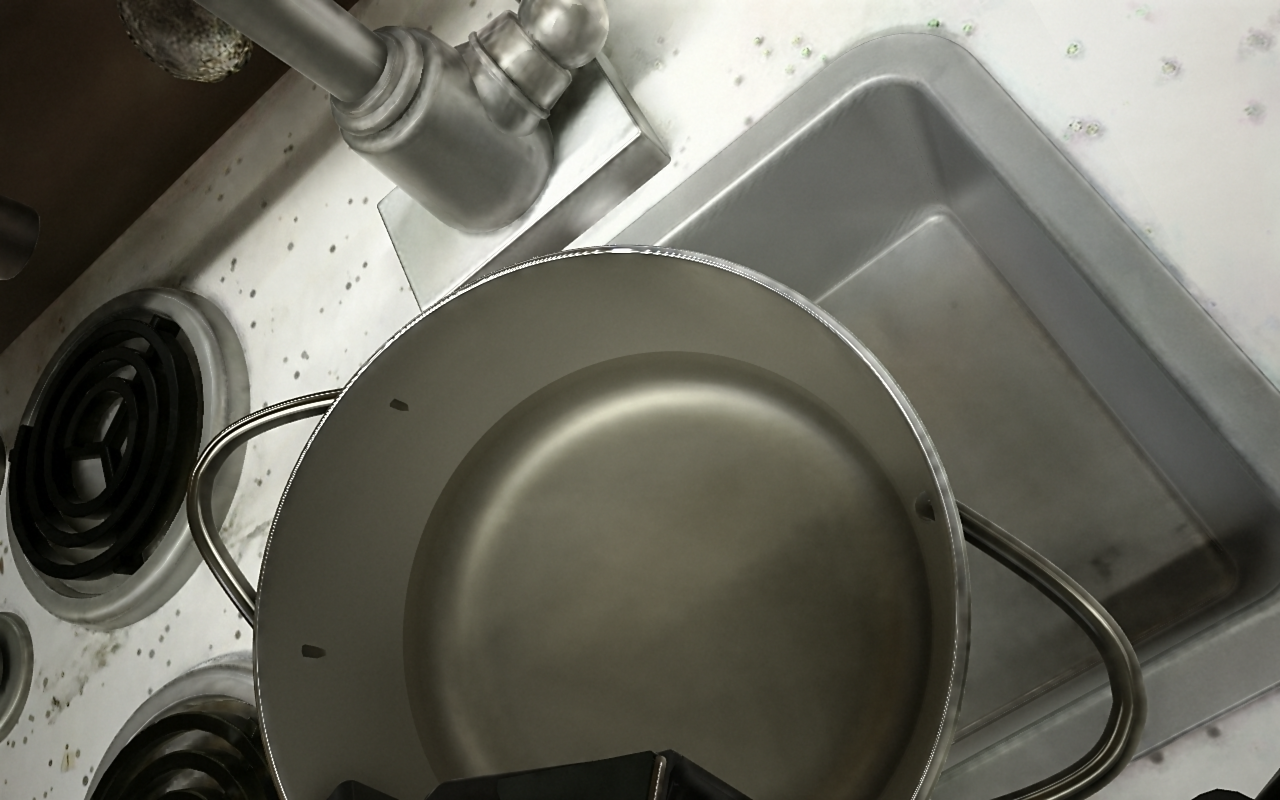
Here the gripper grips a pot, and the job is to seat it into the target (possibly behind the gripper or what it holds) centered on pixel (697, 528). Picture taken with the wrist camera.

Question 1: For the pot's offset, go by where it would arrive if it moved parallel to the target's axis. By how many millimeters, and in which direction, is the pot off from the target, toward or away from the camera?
12 mm toward the camera
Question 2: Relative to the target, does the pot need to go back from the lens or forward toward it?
Back from the lens, 12 mm.
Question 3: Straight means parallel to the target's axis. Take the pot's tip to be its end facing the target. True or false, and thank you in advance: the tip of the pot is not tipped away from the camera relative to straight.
False
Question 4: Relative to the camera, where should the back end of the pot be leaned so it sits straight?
Away from the camera
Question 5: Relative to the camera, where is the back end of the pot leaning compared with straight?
Toward the camera
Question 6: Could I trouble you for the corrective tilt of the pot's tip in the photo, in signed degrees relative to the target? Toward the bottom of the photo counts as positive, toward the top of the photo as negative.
-4°
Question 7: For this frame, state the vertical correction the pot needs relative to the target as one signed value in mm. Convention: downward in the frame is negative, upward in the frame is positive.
+23 mm
